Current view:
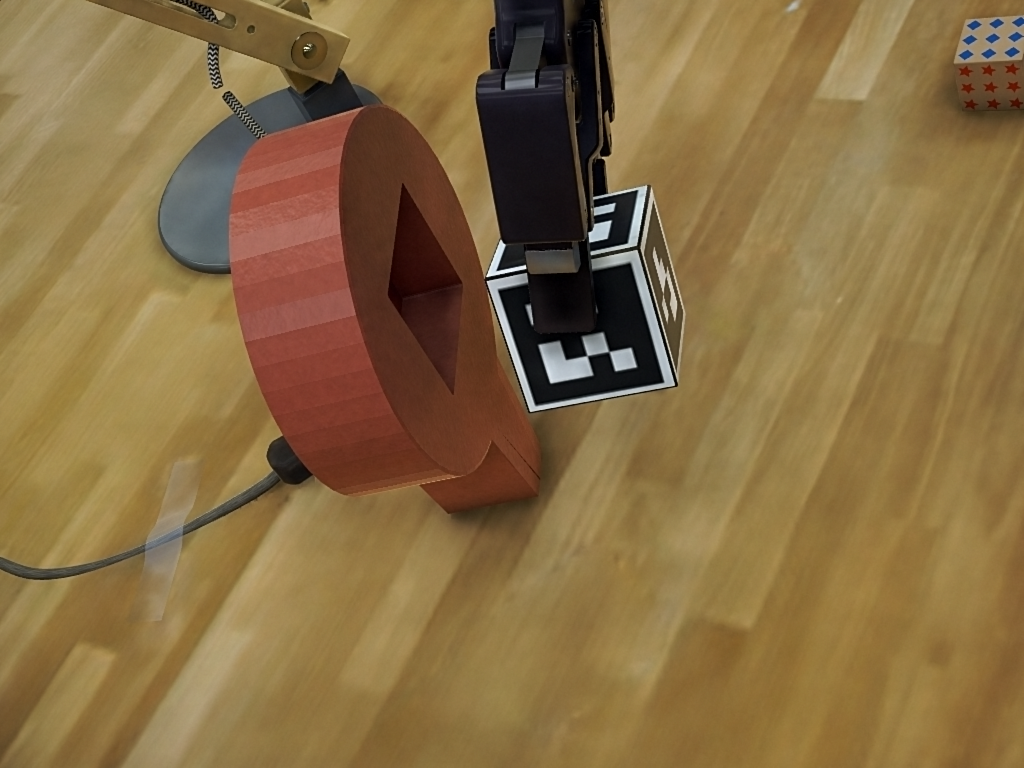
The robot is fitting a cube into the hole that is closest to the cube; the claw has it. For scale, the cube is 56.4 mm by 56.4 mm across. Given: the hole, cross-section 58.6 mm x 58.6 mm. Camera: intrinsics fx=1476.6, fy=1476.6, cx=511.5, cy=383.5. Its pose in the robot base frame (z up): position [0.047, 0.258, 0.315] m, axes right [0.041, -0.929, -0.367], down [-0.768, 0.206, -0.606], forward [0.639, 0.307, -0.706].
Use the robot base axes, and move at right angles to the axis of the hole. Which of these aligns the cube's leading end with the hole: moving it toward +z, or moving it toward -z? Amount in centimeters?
+z, 1.6 cm
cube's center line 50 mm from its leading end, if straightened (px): (645,282)
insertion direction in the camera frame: [-0.93, 0.21, 0.31]
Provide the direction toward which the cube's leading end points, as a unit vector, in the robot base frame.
[0.00, 1.00, 0.05]
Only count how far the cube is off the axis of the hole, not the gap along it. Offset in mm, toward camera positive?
-6 mm
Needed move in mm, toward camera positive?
6 mm
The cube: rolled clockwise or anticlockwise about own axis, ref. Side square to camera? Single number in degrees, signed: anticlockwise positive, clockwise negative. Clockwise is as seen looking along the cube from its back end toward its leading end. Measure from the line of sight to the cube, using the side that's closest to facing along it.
25
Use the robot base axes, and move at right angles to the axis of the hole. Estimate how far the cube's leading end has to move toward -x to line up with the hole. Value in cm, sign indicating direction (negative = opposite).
-0.7
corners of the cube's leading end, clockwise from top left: (507,214), (548,342), (528,414), (483,279)
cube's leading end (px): (517,312)
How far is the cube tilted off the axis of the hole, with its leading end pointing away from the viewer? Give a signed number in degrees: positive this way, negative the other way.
-2
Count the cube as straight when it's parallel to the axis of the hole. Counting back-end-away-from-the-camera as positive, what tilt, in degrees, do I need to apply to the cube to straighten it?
-2 degrees
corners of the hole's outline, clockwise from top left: (402,181), (463,283), (453,396), (387,295)
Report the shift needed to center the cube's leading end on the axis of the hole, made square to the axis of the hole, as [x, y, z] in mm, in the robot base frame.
[7.3, 0.0, 15.8]
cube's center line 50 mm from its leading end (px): (647,286)
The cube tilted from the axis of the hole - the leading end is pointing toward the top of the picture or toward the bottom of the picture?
up
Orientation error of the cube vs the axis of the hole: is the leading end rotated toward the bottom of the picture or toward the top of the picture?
up
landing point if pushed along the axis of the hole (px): (443,330)
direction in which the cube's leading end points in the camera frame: [-0.95, 0.18, 0.27]
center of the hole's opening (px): (428,289)
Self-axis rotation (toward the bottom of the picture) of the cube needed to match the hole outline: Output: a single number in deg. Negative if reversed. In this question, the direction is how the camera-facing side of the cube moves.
21
